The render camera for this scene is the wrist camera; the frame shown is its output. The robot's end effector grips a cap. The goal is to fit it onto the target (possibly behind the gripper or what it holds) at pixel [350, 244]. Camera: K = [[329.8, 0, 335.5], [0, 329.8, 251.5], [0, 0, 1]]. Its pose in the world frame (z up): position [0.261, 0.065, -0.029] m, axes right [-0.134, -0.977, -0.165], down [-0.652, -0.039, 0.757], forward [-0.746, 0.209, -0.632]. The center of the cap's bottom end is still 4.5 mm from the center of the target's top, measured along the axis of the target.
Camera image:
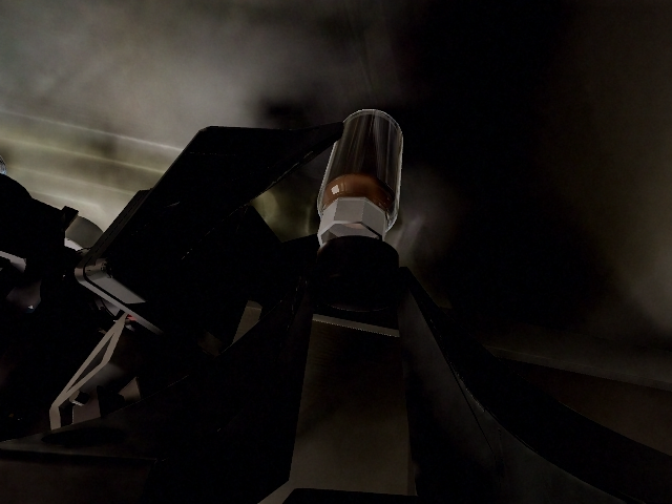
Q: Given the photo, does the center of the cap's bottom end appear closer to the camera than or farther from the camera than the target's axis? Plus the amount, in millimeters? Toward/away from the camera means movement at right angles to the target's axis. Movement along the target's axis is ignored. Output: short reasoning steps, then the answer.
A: Leading end at [357, 257], target at [350, 244]
Gap along the axis ≈ 4.5 mm
Pushed straight on, it lands at [359, 250]
Its miss has a component of 3.7 px farther from the camera
Scale that way ≈ 1.43 px/mm
Offset = 3.7 / 1.43 = 2.6 mm
Answer: 2.6 mm farther
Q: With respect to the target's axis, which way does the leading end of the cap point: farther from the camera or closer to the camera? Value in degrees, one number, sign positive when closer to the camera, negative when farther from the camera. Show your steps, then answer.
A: If it were straight, the cap would be seen about 51° from end-on
It's seen about 60° from end-on
Its rear end leans 60 - 51 = 9° farther from the camera, so its leading end points closer to the camera
Answer: 9
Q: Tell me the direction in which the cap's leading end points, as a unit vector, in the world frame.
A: [0.17, 0.04, -0.98]
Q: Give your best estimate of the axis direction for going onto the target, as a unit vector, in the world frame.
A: [0.00, 0.00, -1.00]
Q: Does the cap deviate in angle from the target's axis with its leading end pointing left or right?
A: left
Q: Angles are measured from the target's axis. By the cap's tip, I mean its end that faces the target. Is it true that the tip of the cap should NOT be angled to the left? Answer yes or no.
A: yes
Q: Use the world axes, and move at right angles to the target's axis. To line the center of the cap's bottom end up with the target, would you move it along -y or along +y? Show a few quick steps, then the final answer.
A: Move right ≈ -4.1 mm, along [-0.20, -0.98, 0.00]
Move farther from the camera ≈ -2.6 mm, along [-0.98, 0.20, 0.00]
y: -4.1 × -0.98 + -2.6 × 0.2 = 3.5 mm
Answer: +y
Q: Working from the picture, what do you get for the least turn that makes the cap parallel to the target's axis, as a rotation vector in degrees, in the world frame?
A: [-2, 10, 0]
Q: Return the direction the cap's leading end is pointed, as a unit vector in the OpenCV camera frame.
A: [0.10, -0.86, 0.51]
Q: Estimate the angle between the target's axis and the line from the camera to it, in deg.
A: 49
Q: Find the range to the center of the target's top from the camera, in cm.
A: 15.0 cm
